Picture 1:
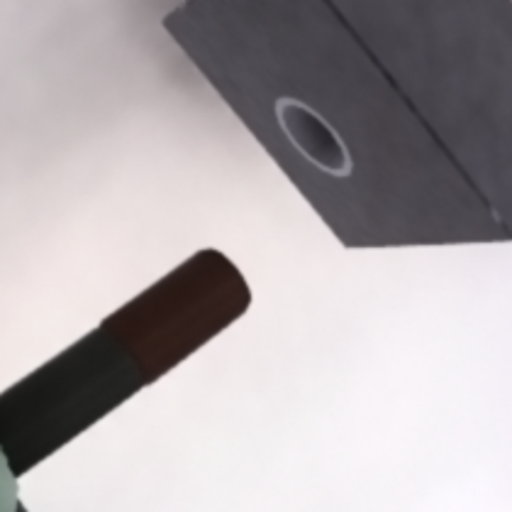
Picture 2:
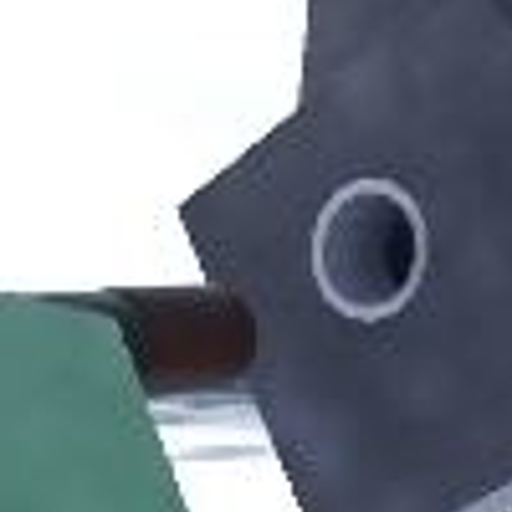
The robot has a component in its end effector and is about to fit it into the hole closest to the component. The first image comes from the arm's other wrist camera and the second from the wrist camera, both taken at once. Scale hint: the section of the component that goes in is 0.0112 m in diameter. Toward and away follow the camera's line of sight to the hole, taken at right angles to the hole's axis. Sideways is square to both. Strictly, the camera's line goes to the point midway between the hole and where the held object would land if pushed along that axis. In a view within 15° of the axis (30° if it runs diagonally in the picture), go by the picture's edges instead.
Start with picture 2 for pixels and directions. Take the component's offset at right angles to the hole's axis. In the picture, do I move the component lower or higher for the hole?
Move it higher in the picture.
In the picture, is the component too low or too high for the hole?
It's too low in the picture.
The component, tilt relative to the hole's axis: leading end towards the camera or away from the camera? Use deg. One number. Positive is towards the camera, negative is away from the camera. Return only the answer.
-10
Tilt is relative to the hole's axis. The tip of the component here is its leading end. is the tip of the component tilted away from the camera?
yes
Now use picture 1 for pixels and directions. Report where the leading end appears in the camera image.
[229, 275]
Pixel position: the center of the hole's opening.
[313, 137]
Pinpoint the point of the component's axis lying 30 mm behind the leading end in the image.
[61, 399]
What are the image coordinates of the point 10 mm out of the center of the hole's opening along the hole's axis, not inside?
[269, 179]
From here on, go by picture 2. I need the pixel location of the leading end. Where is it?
[215, 337]
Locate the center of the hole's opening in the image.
[368, 249]
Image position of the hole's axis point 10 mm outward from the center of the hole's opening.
[315, 247]
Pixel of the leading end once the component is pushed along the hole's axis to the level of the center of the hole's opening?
[370, 333]
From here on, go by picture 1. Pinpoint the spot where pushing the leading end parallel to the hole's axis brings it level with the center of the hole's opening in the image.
[354, 153]
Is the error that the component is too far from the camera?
No
